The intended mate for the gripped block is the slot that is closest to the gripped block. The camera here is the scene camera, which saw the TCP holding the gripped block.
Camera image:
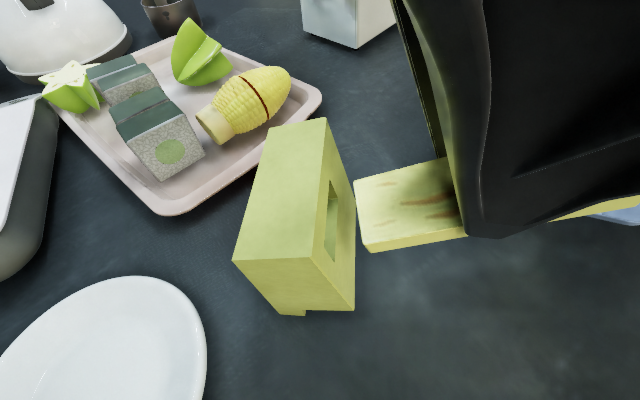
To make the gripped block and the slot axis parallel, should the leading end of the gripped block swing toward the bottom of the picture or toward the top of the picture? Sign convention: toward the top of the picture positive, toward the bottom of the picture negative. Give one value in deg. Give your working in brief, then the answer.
Leading end at (360, 216)
30 mm back along its center line: (448, 197)
If it were straight, that would be at (450, 209)
The difference has a component of 11.8 px toward the top of the picture
At about 3.02 px/mm, that's 11.8 / 3.02 = 3.9 mm
Its rear end leans asin(3.9 / 30) = 7° that way, so its leading end points toward the bottom of the picture
Answer: 7

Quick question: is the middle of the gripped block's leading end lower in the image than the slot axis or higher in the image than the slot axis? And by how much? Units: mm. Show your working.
Leading end at (360, 216), slot at (331, 219)
Gap along the axis ≈ 9.1 mm
Pushed straight in, it lands at (336, 218)
Its miss has a component of 0.5 px toward the top of the picture
Scale that way ≈ 2.77 px/mm
Offset = 0.5 / 2.77 = 0.2 mm
Answer: Higher, 0.2 mm

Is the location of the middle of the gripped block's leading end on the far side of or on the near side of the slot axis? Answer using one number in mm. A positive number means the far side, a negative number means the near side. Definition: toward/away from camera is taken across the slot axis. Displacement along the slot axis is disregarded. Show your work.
Leading end at (360, 216), slot at (331, 219)
Gap along the axis ≈ 9.1 mm
Pushed straight in, it lands at (336, 218)
Its miss has a component of 4.3 px to the far side
Scale that way ≈ 0.69 px/mm
Offset = 4.3 / 0.69 = 6.2 mm
Answer: 6.2

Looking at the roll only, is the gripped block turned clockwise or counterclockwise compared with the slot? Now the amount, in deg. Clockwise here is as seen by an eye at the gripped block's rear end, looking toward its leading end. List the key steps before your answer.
Across its leading end, its midline runs from (355, 187) to (365, 249)
Matched to the slot, that would run from (357, 189) to (364, 248)
So it's rolled about 8° counterclockwise
Answer: Counterclockwise, 8°

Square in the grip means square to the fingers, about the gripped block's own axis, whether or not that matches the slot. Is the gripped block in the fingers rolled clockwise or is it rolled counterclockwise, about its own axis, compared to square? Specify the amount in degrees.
Counterclockwise, 8°
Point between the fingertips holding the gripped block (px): (467, 201)
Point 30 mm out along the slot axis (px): (422, 212)
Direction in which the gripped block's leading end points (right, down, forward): [-0.93, 0.23, 0.29]
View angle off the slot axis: 75°
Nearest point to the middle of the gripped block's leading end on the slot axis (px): (357, 217)
